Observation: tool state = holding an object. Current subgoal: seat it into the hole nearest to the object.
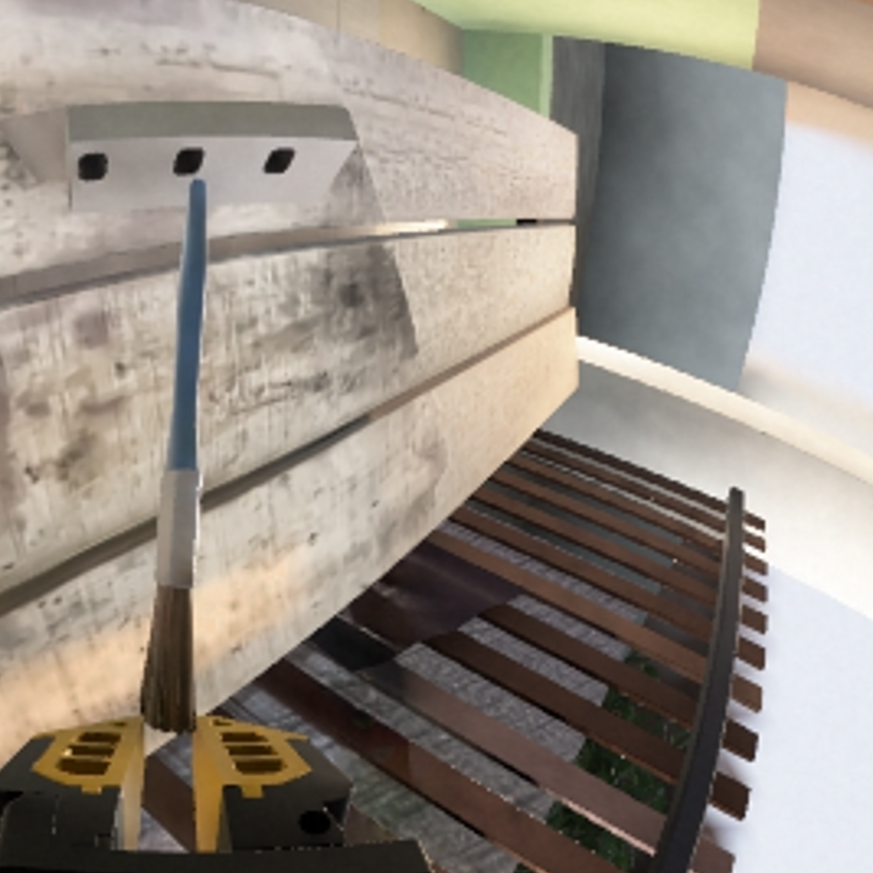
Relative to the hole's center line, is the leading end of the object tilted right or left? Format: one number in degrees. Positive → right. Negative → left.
12.2
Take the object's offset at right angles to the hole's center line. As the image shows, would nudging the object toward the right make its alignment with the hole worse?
Yes
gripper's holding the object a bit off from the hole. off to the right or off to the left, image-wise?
to the right
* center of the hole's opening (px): [188, 161]
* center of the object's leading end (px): [198, 179]
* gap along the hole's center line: 8.3 mm
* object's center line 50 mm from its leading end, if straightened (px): [224, 307]
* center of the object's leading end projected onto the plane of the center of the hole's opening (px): [194, 160]
